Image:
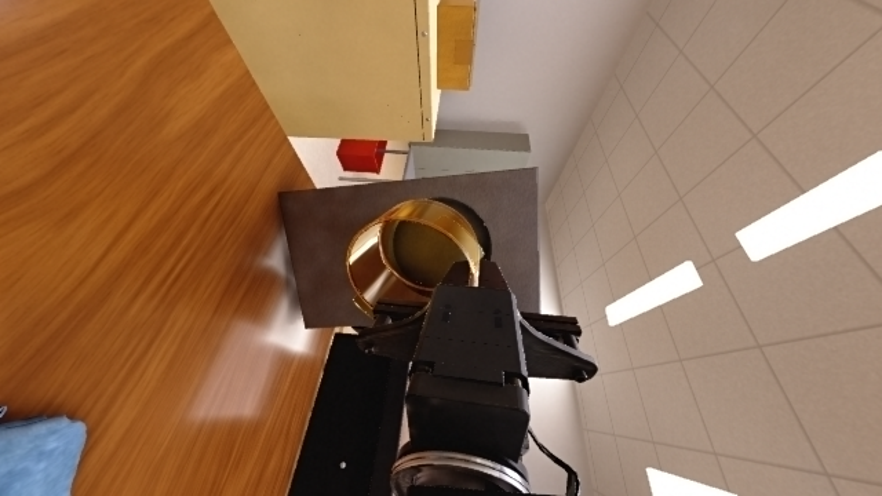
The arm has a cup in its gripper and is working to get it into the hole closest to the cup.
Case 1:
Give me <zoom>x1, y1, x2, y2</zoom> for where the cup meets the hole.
<zoom>340, 150, 560, 370</zoom>
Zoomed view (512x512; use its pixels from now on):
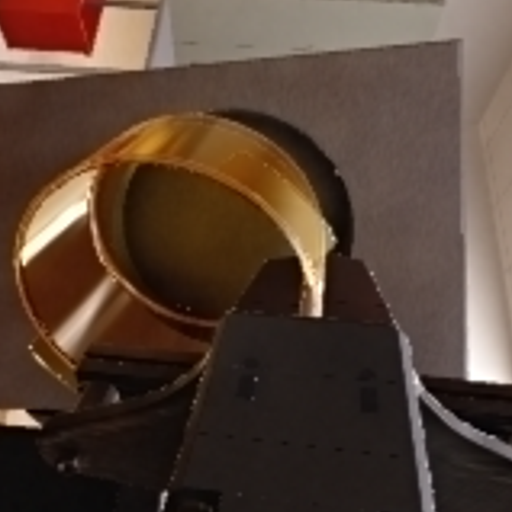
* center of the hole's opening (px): (231, 232)
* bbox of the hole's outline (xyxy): [112, 110, 353, 345]
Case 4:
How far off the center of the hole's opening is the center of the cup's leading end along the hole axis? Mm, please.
Unclear from nearly end-on: roughly 14 to 37 mm. A look from the side would settle it.
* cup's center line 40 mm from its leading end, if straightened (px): (186, 258)
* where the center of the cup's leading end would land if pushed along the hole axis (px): (208, 217)
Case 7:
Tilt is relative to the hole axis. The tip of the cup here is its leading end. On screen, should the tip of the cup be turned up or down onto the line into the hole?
down
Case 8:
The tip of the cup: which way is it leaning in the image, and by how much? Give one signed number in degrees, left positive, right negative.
-10°
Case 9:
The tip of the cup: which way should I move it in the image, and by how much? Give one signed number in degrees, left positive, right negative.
10°
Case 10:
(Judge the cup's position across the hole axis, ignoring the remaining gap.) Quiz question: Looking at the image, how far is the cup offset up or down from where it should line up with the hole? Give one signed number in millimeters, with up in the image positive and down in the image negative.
+5 mm
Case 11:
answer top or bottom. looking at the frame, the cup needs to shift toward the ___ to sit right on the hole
bottom
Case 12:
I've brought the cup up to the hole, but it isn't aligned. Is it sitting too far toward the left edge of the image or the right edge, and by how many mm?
The left edge, 8 mm
